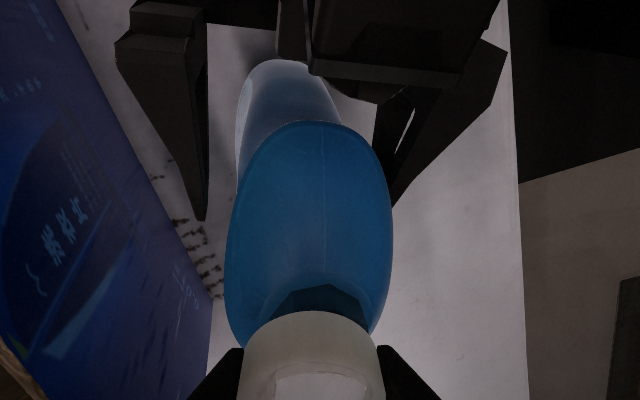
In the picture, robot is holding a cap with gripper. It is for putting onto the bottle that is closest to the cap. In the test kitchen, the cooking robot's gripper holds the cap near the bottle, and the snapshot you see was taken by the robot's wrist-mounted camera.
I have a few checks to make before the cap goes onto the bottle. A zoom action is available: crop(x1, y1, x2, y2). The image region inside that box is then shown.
crop(170, 140, 430, 400)
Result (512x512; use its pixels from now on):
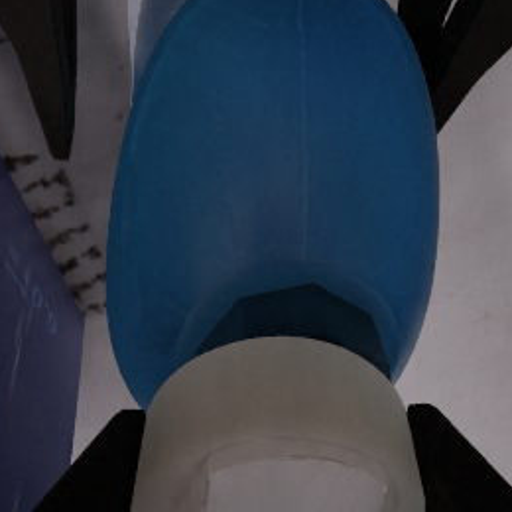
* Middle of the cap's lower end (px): (276, 439)
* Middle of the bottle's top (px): (301, 415)
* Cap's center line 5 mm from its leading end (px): (277, 473)
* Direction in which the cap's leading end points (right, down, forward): [-0.04, -0.45, 0.89]
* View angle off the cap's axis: 47°
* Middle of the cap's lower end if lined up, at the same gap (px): (311, 465)
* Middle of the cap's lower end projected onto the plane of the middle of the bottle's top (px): (268, 389)
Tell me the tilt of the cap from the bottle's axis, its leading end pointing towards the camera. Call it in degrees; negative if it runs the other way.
+1
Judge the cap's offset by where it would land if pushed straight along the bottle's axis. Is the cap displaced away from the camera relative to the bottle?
No
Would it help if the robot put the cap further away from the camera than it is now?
Yes
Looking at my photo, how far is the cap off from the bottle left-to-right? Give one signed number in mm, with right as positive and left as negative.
-3.6 mm
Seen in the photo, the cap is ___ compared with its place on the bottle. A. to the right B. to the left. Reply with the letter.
B
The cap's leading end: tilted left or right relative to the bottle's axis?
Right
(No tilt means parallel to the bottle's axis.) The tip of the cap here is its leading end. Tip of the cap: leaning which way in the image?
Right
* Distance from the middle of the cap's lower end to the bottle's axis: 6.5 mm
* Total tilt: 7°
